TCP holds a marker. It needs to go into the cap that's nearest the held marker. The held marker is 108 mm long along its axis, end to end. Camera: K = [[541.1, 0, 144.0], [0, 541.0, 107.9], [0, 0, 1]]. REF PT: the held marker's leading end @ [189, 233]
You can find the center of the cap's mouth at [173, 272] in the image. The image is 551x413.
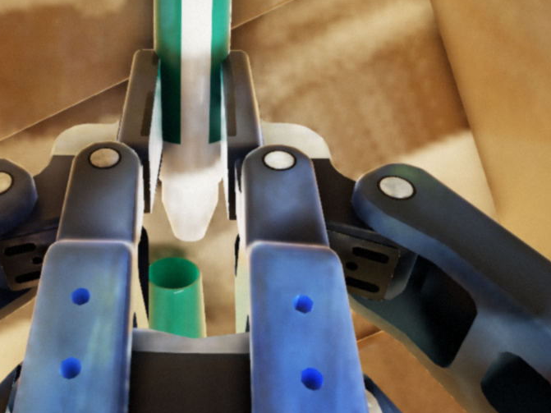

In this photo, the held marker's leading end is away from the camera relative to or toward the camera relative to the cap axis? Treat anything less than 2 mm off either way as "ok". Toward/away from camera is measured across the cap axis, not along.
Toward

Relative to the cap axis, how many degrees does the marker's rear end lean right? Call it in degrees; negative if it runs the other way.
1

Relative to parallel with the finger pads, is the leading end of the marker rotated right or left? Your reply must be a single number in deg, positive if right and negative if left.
0

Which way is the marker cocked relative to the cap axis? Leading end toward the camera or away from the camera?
Toward

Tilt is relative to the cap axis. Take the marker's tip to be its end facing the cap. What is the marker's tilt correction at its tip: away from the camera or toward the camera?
The tip needs 2° away from the camera.
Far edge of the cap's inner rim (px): [173, 257]
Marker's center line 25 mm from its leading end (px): [190, 144]
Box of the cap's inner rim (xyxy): [147, 257, 198, 288]
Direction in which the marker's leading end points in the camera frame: [0.01, 0.96, 0.29]
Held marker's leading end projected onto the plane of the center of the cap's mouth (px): [189, 290]
